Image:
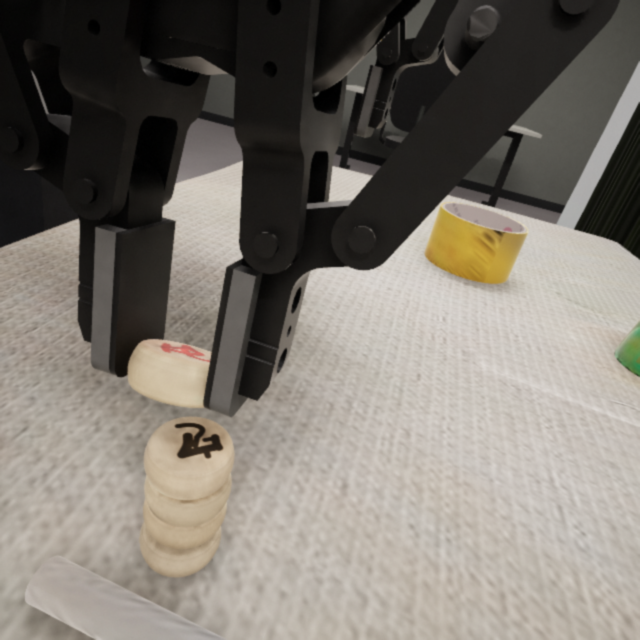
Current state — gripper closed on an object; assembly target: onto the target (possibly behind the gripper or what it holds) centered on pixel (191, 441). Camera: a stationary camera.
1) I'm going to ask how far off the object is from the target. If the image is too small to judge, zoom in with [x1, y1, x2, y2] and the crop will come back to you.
[60, 290, 290, 520]
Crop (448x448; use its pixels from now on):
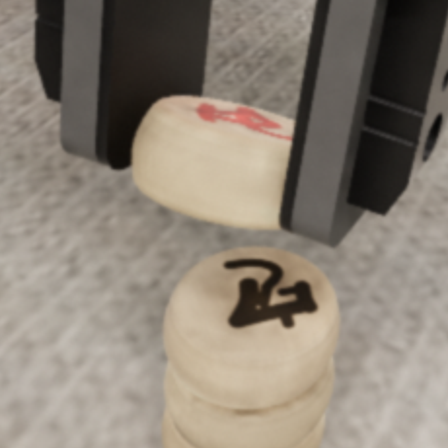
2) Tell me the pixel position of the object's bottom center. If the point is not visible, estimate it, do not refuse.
(222, 200)
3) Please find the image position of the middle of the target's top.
(257, 295)
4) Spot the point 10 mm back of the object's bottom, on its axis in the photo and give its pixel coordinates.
(243, 128)
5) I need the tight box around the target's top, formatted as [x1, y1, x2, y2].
[172, 242, 337, 357]
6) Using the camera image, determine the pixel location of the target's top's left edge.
(172, 292)
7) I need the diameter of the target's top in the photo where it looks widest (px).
164 px
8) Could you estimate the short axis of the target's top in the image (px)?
115 px
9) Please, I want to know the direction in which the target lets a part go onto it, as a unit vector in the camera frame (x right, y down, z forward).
[-0.21, 0.86, 0.47]
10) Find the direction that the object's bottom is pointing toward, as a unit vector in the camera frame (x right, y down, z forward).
[-0.29, 0.96, 0.06]
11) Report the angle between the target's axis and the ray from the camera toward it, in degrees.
46°
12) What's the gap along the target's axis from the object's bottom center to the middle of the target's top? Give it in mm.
19.3 mm
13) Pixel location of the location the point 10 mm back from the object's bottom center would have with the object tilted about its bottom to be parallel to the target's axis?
(228, 138)
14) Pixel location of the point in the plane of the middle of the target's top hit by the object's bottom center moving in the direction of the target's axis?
(213, 307)
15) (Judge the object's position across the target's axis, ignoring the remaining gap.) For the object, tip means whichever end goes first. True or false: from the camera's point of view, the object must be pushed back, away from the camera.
True
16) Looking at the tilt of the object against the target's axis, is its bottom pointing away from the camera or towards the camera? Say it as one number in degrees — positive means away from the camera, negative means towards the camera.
-23
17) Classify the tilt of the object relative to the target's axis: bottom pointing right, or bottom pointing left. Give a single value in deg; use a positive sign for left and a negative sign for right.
10
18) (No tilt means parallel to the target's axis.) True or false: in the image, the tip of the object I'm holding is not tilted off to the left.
False
